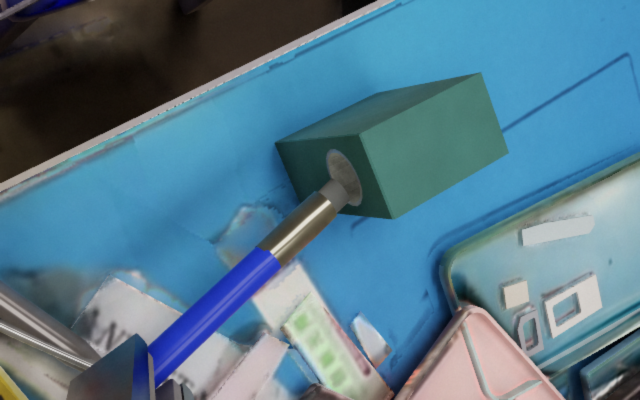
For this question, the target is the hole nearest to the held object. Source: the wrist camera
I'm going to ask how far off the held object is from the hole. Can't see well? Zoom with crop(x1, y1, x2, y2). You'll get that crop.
crop(230, 90, 430, 290)
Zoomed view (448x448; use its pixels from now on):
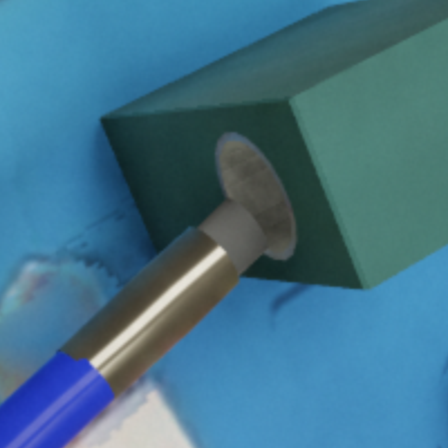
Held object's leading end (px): [246, 224]
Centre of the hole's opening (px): [255, 196]
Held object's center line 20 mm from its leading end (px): [131, 333]
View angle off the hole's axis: 64 deg
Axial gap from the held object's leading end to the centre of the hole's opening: 3 mm
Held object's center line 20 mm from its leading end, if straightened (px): [109, 298]
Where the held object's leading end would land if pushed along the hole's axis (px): [266, 213]
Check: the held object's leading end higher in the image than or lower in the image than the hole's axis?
Lower
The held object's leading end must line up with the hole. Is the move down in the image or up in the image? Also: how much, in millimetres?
2 mm up
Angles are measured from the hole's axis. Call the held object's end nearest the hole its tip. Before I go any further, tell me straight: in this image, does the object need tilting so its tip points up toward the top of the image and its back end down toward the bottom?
No
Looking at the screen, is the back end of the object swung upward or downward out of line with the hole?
downward
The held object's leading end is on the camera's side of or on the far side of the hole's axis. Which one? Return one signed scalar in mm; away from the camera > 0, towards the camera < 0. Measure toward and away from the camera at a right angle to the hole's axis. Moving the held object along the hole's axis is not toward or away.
-1
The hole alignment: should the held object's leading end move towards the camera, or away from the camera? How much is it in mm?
1 mm away
